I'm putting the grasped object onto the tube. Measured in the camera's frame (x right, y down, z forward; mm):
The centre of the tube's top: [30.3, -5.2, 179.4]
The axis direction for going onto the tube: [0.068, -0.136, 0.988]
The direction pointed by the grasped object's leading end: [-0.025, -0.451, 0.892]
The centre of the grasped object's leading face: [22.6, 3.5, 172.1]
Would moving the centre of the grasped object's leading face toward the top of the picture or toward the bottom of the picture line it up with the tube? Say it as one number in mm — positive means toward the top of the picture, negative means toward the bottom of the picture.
7.6

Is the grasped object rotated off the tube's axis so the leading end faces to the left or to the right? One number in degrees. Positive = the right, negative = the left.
-5

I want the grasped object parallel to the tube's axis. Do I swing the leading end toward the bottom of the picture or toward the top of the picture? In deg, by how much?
down, 19 degrees

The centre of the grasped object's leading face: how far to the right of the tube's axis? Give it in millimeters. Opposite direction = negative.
-7.1
